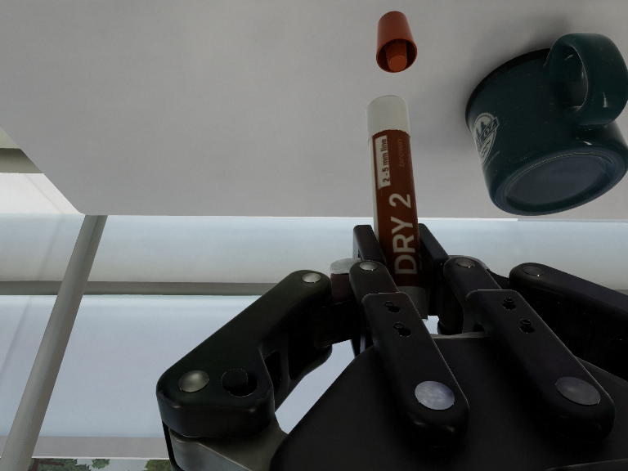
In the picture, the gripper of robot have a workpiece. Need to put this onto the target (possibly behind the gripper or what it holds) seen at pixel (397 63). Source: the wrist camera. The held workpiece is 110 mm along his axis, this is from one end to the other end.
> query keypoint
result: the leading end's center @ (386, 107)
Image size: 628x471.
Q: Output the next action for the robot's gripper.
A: Tilt the workpiece's rear end 10° toward the camera, pivoting on its leading end. Shift the workpiece 7 mm right. Then slide it straight on.
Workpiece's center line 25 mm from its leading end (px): (390, 158)
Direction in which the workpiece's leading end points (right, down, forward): [-0.01, -0.94, 0.34]
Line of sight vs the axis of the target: 39°
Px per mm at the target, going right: 2.3
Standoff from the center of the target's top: 26 mm
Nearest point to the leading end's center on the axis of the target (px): (403, 104)
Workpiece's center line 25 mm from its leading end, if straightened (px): (391, 152)
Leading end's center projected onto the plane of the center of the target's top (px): (381, 67)
